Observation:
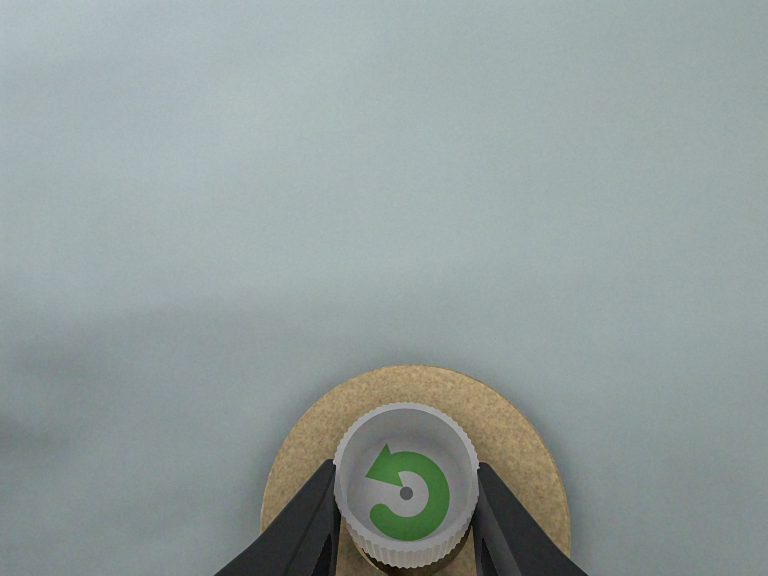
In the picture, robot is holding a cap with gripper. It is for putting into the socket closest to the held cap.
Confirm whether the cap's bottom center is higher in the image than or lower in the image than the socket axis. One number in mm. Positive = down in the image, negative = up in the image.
-0.3

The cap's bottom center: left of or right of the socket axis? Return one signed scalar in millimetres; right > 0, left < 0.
0.3

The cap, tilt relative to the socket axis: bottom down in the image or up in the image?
down

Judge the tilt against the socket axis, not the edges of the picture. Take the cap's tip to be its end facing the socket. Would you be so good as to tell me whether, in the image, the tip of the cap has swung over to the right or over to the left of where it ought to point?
It has swung 5° over to the left.

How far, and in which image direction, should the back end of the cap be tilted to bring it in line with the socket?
5° to the left

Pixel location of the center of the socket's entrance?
(408, 503)

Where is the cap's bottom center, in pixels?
(406, 495)

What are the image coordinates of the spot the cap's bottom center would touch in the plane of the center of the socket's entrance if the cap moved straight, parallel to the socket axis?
(409, 502)
